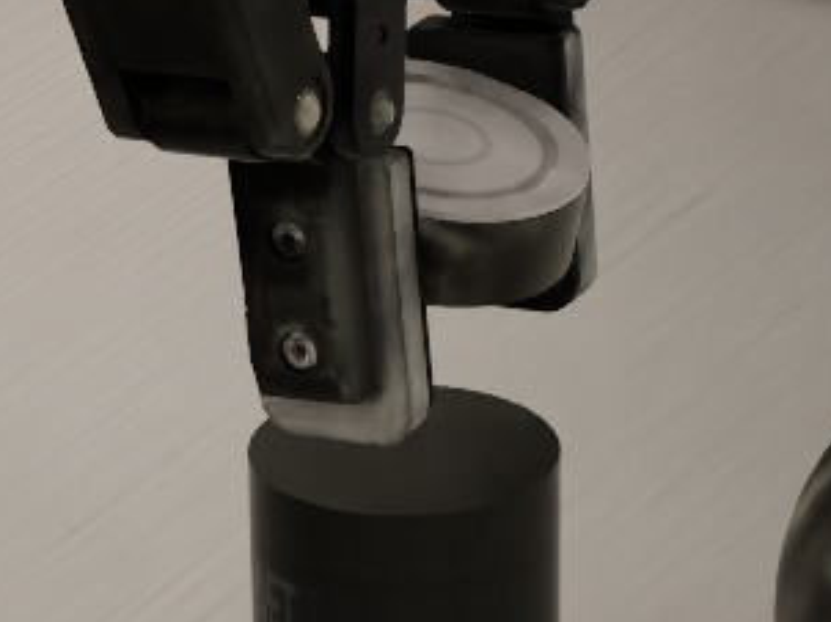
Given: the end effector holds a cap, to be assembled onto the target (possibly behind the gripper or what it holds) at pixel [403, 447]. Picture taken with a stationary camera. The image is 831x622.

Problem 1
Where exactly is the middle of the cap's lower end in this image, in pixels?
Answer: (414,225)
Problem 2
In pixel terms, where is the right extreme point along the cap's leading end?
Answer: (572,249)
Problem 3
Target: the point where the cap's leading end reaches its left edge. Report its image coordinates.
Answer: (255,201)
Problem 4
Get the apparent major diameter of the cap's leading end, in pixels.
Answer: 321 px
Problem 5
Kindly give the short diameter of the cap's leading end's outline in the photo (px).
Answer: 150 px
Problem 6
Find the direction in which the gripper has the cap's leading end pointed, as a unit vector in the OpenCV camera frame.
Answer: [-0.15, 0.84, 0.53]
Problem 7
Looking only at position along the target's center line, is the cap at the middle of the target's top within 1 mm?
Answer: no
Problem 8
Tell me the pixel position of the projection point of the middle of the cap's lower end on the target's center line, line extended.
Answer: (401,223)
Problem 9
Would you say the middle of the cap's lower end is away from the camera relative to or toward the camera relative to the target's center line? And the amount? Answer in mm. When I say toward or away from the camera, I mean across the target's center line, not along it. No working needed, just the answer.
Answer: toward, 1 mm
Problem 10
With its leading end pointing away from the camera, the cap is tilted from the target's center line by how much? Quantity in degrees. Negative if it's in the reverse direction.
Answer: 6
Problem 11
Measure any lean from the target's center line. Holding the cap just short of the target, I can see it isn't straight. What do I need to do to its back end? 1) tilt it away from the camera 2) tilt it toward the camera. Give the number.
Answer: 1
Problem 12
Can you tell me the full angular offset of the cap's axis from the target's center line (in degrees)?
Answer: 12°
